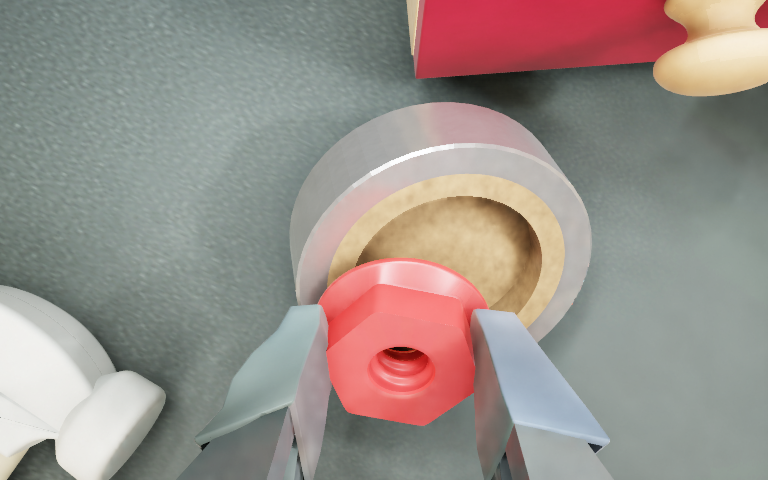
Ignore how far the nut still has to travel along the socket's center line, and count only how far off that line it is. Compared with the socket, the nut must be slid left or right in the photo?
Right
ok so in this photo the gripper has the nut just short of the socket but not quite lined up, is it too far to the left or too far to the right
too far to the left
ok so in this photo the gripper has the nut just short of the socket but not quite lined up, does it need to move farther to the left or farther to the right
farther to the right
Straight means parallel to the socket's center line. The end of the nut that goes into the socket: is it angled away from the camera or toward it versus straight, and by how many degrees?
Away from the camera, 4°
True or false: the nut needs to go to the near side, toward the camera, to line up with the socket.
True
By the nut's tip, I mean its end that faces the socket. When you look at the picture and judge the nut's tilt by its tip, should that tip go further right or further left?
The tip should go further left.
